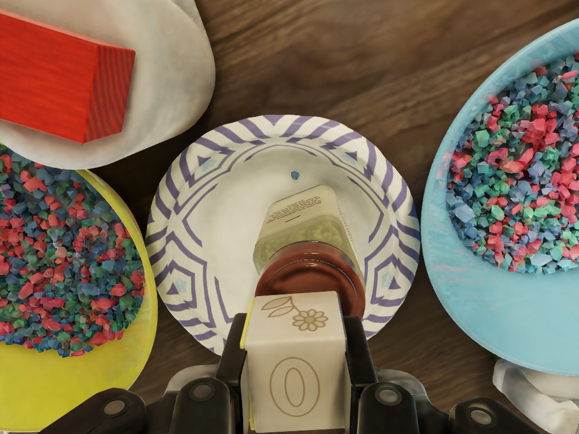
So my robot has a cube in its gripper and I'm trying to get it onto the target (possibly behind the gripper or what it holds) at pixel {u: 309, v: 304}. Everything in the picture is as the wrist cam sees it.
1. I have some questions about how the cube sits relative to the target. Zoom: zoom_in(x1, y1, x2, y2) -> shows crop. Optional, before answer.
zoom_in(180, 190, 400, 410)
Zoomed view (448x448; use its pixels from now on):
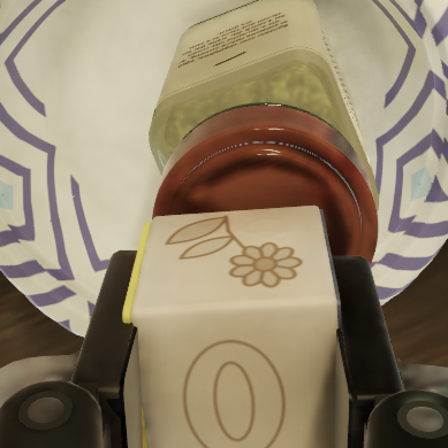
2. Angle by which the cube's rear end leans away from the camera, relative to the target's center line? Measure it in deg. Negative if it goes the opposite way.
-2
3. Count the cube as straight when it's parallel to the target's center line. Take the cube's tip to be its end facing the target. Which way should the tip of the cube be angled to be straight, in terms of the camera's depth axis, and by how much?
Toward the camera, 2°
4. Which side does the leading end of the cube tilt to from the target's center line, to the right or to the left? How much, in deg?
1 deg left
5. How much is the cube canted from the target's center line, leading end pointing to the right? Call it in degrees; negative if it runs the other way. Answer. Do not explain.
-1
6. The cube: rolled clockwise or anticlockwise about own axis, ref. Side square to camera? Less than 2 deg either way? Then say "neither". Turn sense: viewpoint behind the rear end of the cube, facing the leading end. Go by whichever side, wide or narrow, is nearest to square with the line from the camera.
Anticlockwise
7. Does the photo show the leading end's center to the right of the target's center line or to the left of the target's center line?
Left
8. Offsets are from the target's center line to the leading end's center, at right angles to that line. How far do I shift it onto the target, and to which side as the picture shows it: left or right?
4.3 mm to the right
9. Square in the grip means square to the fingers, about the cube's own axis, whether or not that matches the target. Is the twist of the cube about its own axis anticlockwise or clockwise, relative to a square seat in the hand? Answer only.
Anticlockwise
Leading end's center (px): [240, 289]
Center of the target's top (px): [264, 232]
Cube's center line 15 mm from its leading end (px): [239, 339]
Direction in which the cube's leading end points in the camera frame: [0.02, -0.26, 0.97]
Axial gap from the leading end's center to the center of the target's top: 20.6 mm
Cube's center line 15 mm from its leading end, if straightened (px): [238, 342]
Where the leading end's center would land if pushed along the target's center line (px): [242, 231]
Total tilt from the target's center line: 2 deg
